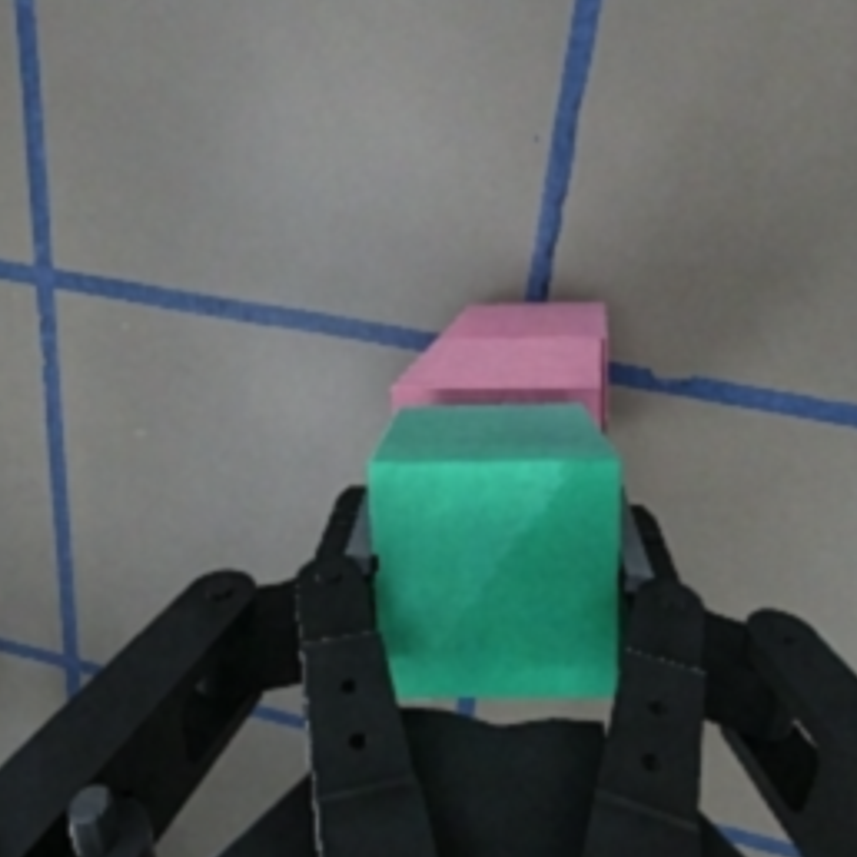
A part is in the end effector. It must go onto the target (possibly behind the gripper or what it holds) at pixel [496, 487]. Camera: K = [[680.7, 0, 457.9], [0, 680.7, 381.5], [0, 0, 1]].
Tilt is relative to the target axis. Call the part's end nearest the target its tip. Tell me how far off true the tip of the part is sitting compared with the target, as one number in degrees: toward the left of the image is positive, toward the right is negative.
7°
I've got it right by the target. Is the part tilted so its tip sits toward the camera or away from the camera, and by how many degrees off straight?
Tip away from the camera, 9°
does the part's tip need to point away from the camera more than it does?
no
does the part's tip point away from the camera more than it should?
yes
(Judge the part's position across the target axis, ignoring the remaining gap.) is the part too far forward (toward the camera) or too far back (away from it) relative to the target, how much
too far forward, 2.9 mm
